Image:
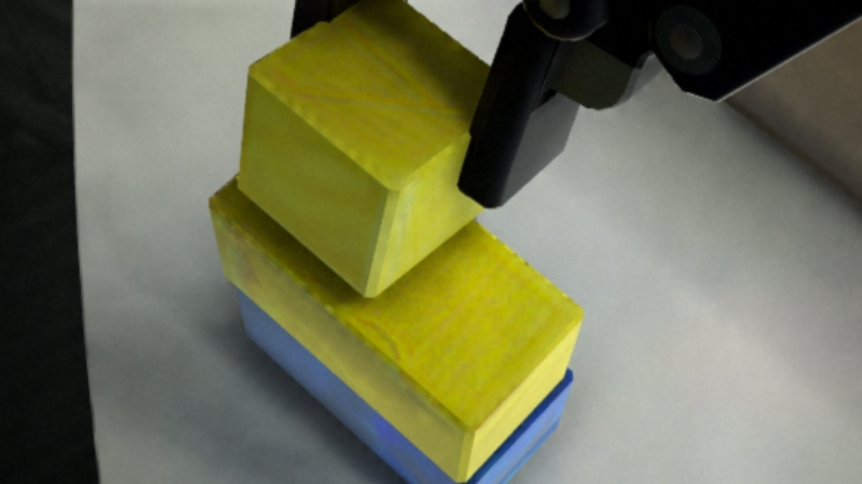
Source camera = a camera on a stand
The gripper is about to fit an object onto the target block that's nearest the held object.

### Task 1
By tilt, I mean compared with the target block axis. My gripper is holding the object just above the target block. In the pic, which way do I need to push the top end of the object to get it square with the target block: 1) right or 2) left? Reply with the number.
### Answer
2
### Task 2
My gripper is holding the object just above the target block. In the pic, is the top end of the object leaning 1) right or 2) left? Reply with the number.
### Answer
1
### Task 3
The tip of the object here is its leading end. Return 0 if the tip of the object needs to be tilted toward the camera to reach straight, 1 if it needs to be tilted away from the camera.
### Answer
1
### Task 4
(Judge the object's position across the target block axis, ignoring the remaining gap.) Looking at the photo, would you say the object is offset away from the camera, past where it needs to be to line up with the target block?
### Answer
Yes
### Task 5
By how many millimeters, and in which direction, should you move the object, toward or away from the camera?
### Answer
7.6 mm toward the camera
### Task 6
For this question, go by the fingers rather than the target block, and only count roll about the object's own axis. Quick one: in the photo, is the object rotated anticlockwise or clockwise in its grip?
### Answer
It's rotated clockwise in its grip.
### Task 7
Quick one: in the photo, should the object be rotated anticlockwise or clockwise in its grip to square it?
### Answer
It should be rotated anticlockwise in its grip.
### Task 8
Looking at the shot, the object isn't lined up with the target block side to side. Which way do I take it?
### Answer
Right
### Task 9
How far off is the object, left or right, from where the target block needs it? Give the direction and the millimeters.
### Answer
4.8 mm left
